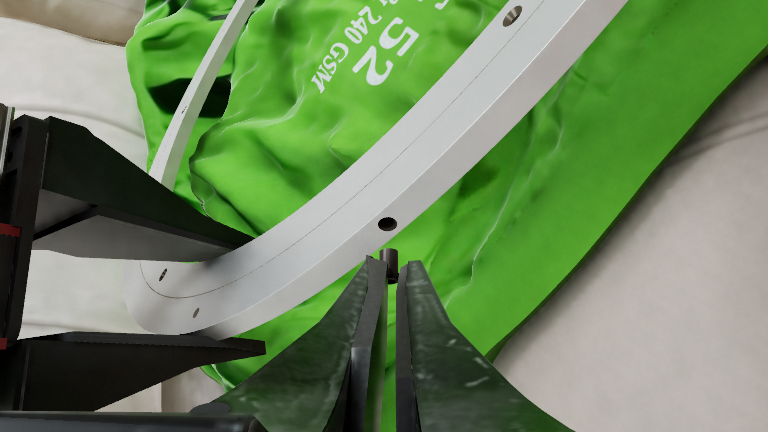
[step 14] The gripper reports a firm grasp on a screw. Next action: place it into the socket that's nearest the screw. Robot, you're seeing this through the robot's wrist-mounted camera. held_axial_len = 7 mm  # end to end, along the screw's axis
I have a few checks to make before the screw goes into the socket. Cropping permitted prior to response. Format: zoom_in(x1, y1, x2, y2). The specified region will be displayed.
zoom_in(340, 180, 450, 290)
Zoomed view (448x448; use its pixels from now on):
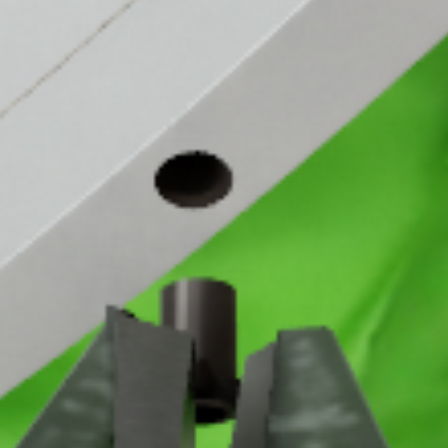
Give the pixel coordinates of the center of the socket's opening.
(194,180)
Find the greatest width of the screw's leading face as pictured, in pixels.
76 px
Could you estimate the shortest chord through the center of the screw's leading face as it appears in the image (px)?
30 px
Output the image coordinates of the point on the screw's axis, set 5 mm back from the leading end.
(199,378)
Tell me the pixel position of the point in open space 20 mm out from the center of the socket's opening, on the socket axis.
(203,441)
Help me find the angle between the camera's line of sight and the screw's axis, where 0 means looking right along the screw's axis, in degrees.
67°
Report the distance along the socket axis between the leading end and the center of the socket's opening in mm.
8.5 mm
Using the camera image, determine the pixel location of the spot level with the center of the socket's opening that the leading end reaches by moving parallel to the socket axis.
(193,188)
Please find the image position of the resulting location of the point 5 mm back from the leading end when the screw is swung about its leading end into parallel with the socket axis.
(200,358)
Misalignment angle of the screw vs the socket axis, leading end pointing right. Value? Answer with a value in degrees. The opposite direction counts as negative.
1
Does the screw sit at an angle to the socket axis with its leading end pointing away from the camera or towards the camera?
Towards
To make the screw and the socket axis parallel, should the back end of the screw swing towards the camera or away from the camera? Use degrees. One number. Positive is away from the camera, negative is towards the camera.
-22
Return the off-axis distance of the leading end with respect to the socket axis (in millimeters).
0.6 mm
